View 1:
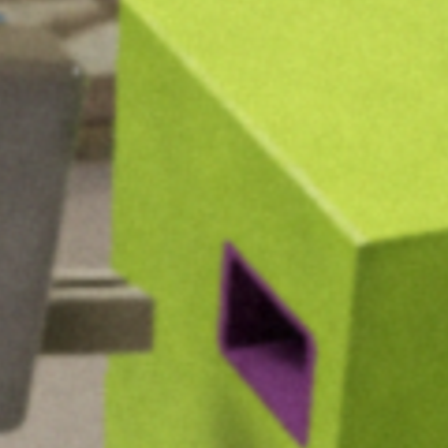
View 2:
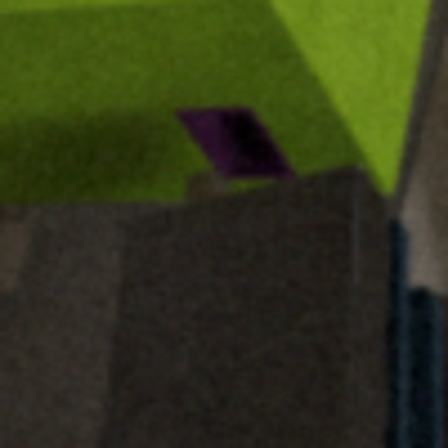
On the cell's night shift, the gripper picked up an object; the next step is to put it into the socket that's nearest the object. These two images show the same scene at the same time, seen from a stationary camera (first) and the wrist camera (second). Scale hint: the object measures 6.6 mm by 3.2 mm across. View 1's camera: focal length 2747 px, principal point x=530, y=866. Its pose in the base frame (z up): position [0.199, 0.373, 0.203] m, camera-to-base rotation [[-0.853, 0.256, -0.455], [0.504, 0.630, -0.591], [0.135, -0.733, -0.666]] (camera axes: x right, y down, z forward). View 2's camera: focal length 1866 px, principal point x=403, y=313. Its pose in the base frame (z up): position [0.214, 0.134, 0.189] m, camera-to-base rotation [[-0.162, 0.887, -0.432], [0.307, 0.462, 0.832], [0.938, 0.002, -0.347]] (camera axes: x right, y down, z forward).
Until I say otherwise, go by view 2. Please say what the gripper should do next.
Tilt the object's rear end 3° to the left and 7° away from the viewer, pivoting on its leading end. Roll it 16° clockwise, as seen from its rear end. Shift the object 3.5 mm away from the viewer. Then guide it straight in.
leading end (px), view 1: x=133, y=310
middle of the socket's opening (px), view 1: x=265, y=344
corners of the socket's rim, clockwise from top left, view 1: x=230, y=253, x=308, y=340, x=299, y=436, x=224, y=347
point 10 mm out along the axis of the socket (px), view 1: x=99, y=375
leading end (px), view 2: x=223, y=192
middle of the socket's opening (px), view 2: x=237, y=144
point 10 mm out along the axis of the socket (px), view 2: x=213, y=245
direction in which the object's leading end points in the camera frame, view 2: [0.08, -0.84, 0.54]
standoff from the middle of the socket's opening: 6.6 mm
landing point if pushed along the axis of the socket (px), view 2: x=239, y=124
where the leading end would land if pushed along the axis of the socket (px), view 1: x=242, y=291
